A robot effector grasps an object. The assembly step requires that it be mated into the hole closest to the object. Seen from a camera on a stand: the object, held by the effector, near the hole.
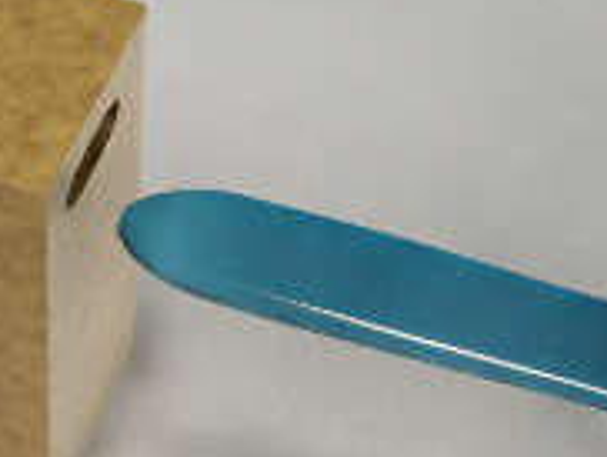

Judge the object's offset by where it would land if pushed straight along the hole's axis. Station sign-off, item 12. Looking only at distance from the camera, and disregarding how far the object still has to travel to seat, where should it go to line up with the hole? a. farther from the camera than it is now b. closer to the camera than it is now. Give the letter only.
b
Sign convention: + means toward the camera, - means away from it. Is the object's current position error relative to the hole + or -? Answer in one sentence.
The error is -.
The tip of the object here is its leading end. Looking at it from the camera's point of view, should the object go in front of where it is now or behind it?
front
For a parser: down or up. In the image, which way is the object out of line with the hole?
down
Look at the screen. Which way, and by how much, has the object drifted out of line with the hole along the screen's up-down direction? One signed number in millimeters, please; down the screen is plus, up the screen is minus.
+5 mm
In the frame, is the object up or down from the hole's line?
It's down from the line in the frame.
